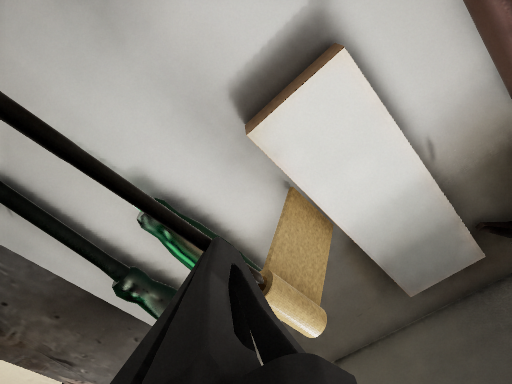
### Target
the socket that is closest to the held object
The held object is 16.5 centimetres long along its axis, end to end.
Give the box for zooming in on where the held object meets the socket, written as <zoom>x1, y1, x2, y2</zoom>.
<zoom>210, 240, 310, 340</zoom>
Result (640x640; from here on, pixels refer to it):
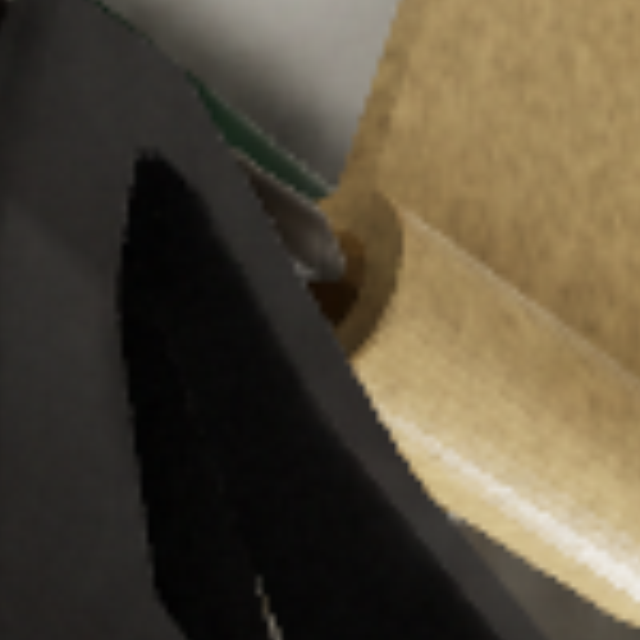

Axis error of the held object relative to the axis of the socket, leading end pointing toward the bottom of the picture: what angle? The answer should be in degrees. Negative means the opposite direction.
-0.7

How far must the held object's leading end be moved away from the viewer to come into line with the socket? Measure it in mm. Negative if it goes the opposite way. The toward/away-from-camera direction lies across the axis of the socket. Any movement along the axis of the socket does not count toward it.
2

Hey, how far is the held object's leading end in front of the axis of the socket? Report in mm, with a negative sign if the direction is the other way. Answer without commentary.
2

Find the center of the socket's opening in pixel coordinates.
(320, 287)

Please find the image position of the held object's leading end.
(335, 270)

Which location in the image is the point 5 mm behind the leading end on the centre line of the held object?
(294, 242)

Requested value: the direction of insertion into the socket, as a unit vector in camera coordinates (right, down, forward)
[0.68, 0.60, 0.42]

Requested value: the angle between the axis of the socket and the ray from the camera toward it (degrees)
54.2°

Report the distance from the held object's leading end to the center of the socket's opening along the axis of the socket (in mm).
1 mm

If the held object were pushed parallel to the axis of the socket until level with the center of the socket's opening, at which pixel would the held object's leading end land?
(348, 278)

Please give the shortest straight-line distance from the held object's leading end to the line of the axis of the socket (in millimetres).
3 mm
